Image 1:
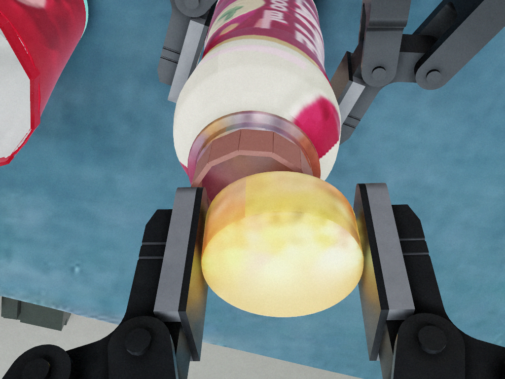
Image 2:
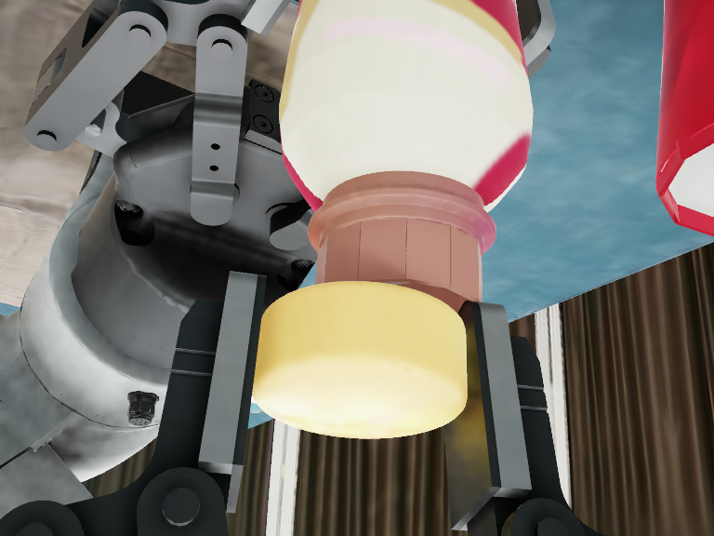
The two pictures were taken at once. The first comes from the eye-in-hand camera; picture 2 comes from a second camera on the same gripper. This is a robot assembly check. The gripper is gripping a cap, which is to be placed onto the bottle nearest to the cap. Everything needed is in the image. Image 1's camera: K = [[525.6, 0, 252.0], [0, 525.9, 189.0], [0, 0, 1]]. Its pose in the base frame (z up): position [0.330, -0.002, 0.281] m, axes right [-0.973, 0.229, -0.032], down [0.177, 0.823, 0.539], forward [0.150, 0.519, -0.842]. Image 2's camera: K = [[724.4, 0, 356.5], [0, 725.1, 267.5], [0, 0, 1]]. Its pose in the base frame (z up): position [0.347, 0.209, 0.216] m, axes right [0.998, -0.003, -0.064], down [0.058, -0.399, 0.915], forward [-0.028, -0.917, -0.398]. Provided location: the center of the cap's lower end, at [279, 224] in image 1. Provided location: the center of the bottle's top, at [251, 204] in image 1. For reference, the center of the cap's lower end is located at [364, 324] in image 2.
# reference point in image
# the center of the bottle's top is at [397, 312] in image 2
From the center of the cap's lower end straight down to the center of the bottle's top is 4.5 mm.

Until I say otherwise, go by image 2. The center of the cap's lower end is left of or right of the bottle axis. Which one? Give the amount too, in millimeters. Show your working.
Leading end at [364, 324], bottle at [397, 312]
Gap along the axis ≈ 4.5 mm
Pushed straight on, it lands at [365, 301]
Its miss has a component of 32.6 px left
Scale that way ≈ 5.13 px/mm
Offset = 32.6 / 5.13 = 6.4 mm
So: Left, 6.4 mm
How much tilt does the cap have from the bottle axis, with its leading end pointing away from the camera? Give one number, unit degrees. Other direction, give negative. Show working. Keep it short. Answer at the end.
Leading end at [364, 324]
10 mm back along its center line: [362, 373]
If it were straight, that would be at [361, 375]
The difference has a component of 1.8 px towards the camera
At about 1.45 px/mm, that's 1.8 / 1.45 = 1.2 mm
Its tail end leans asin(1.2 / 10) = 7° that way, so its leading end points away from the camera
So: 7
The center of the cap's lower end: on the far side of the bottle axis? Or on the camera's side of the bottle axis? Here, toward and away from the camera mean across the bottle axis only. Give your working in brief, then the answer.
Image 2: leading end at [364, 324], bottle at [397, 312]
Image 1: leading end at [279, 224], bottle at [251, 204]
Let g be the gap along the axis, d the offset away from image 2's camera, and s the offset to the right in image 2
s ≈ -6.3 mm
In image 2 it looks 2.6 mm out along the axis: 0.94 g + 0.34 d + 0.01 s = 2.6
In image 1 it looks 4.8 mm out along the axis: 0.56 g - 0.79 d + 0.24 s = 4.8
Solving: g = 4.6 mm, d = -4.8 mm
So: Camera's side
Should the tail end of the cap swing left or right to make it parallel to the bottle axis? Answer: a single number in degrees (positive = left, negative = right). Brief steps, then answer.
Leading end at [364, 324]
10 mm back along its center line: [362, 373]
If it were straight, that would be at [361, 375]
The difference has a component of 1.3 px right
At about 5.45 px/mm, that's 1.3 / 5.45 = 0.2 mm
Its tail end leans asin(0.2 / 10) = 1° that way, so its leading end points left
So: 1
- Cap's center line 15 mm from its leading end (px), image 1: [280, 268]
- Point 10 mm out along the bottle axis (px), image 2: [395, 361]
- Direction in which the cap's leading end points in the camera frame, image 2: [0.04, -0.86, 0.51]
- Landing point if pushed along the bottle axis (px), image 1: [279, 214]
